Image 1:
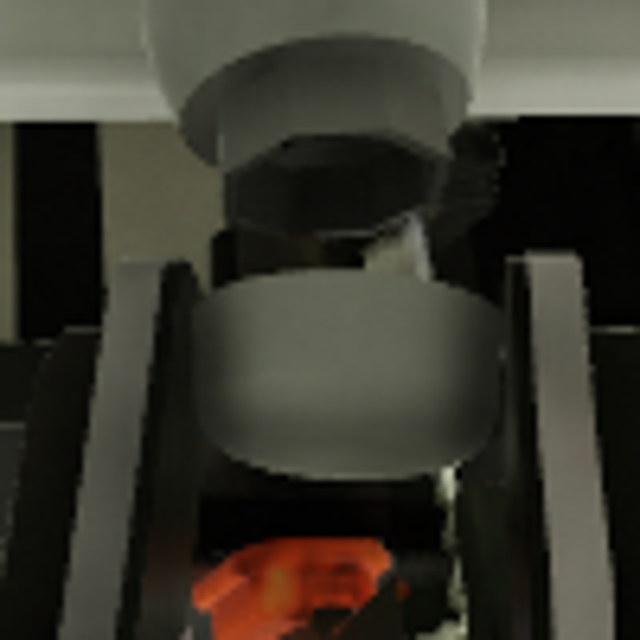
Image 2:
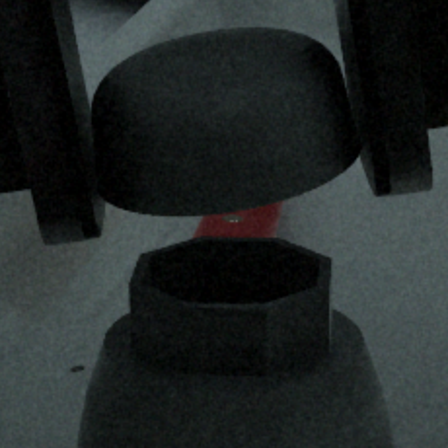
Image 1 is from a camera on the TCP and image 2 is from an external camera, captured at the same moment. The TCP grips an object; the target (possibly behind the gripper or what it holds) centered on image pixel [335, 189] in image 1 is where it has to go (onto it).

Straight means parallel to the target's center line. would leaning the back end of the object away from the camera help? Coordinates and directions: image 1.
no
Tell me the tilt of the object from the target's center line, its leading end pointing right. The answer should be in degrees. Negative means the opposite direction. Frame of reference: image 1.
+8.1
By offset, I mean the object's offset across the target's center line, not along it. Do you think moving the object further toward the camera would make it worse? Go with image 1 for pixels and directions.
No
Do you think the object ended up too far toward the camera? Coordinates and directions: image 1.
No
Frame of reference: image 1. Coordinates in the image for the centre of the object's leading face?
(348, 325)
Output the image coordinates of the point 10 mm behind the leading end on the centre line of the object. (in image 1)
(346, 427)
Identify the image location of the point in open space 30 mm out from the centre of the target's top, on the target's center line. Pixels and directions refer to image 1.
(371, 480)
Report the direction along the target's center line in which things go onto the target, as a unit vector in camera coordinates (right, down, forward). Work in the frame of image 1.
[-0.10, -0.84, 0.54]
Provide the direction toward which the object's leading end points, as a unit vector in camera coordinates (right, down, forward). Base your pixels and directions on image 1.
[0.03, -0.87, 0.48]
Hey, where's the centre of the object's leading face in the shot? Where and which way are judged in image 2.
(227, 160)
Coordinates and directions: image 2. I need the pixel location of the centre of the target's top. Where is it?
(231, 270)
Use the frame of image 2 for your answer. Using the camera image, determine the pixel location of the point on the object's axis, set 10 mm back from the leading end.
(213, 79)
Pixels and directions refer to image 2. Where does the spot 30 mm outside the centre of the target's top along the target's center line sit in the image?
(227, 24)
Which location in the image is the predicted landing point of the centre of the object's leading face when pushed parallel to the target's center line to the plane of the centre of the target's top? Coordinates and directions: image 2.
(229, 275)
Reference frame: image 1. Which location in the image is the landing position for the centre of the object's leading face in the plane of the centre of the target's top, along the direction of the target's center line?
(332, 197)
